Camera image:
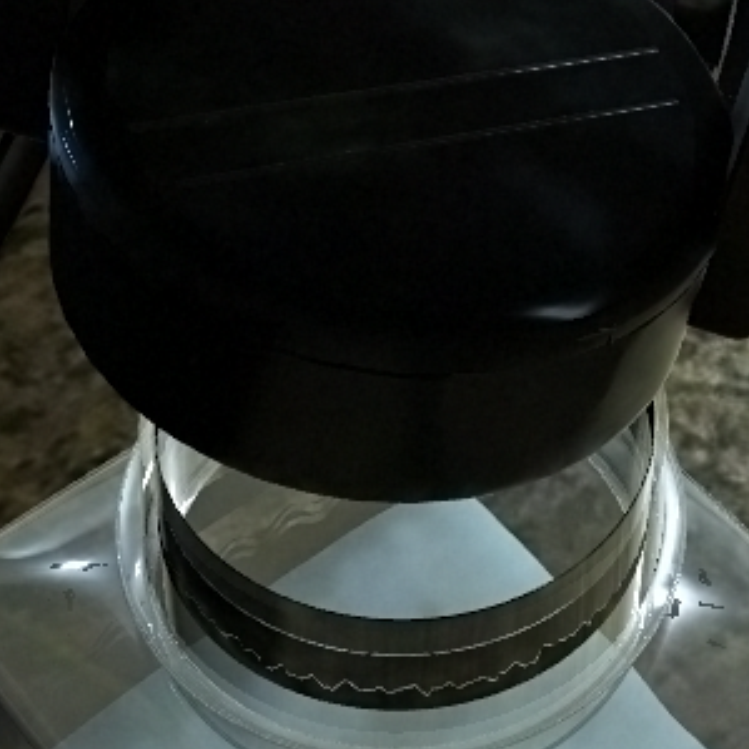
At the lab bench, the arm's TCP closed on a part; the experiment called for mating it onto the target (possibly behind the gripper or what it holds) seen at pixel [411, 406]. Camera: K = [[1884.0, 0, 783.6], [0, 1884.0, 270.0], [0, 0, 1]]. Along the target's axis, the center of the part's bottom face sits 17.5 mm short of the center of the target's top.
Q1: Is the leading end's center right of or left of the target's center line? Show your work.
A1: Leading end at (383, 252), target at (411, 406)
Gap along the axis ≈ 17.5 mm
Pushed straight on, it lands at (383, 376)
Its miss has a component of 28.0 px left
Scale that way ≈ 10.85 px/mm
Offset = 28.0 / 10.85 = 2.6 mm
=> left

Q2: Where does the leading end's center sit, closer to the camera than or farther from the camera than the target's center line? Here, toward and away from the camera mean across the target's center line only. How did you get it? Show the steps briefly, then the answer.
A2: Leading end at (383, 252), target at (411, 406)
Gap along the axis ≈ 17.5 mm
Pushed straight on, it lands at (383, 376)
Its miss has a component of 30.2 px farther from the camera
Scale that way ≈ 8.4 px/mm
Offset = 30.2 / 8.4 = 3.6 mm
=> farther

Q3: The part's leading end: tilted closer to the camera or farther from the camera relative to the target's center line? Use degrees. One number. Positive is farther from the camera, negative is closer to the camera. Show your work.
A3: If it were straight, the part would be seen about 42° from end-on
It's seen about 44° from end-on
Its back end leans 44 - 42 = 2° farther from the camera, so its leading end points closer to the camera
=> -2

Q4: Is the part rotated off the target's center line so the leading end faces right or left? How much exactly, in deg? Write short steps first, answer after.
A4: Leading end at (383, 252)
10 mm back along its center line: (398, 172)
If it were straight, that would be at (383, 172)
The difference has a component of 15.1 px right
At about 12.16 px/mm, that's 15.1 / 12.16 = 1.2 mm
Its back end leans asin(1.2 / 10) = 7° that way, so its leading end points left
=> left, 7 degrees
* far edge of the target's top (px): (411, 215)
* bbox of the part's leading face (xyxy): [49, 44, 686, 506]
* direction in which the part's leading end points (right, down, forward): [-0.27, 0.67, 0.69]
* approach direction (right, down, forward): [-0.16, 0.66, 0.73]
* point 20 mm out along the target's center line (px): (413, 264)
